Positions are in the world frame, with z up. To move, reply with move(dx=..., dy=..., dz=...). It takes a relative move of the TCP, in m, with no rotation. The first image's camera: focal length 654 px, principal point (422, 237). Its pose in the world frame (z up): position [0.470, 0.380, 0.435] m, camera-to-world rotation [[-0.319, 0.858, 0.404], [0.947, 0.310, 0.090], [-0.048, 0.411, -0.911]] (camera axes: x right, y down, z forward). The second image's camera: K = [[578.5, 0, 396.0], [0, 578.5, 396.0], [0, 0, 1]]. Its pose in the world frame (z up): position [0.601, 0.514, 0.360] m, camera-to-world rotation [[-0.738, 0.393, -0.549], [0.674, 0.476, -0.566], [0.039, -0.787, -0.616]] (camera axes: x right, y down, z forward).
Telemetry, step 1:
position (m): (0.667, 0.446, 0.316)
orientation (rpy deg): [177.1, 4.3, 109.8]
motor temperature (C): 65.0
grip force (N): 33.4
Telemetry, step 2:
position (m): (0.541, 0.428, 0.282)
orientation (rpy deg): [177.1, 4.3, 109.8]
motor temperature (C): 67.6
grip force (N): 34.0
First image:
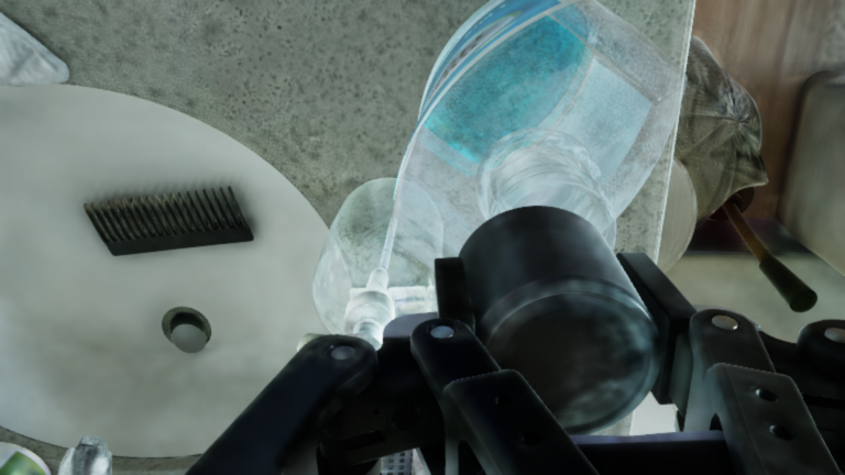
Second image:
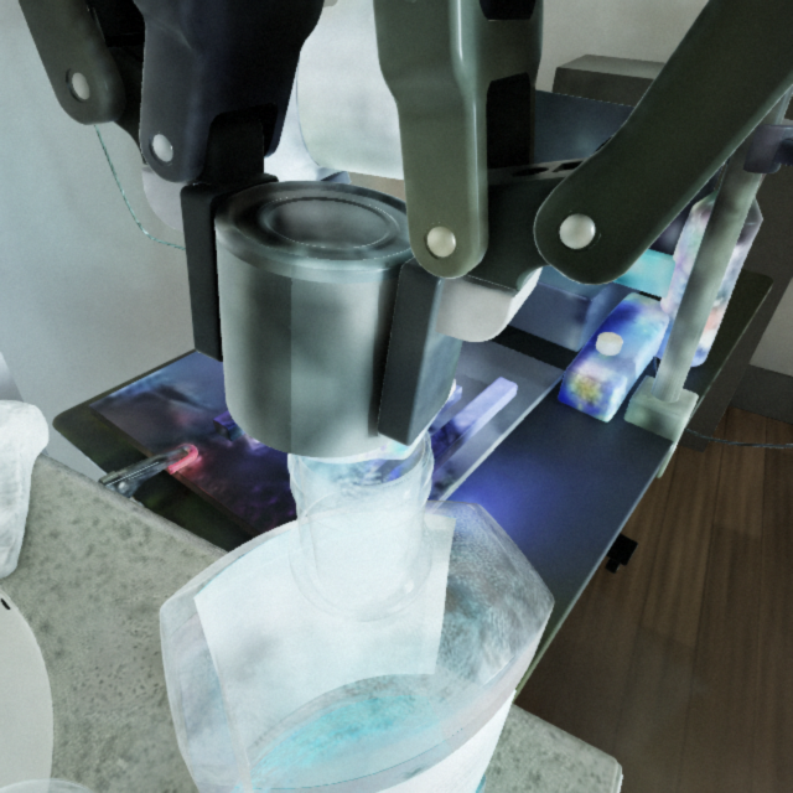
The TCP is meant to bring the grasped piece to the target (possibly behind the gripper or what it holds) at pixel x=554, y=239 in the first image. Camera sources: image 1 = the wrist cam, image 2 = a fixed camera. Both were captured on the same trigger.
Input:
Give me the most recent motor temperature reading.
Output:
67.6 C
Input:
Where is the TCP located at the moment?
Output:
(0.541, 0.428, 0.282)
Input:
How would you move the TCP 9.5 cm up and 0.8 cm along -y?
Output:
move(dx=0.000, dy=-0.008, dz=0.095)
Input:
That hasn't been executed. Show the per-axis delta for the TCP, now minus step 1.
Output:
(-0.126, -0.018, -0.034)
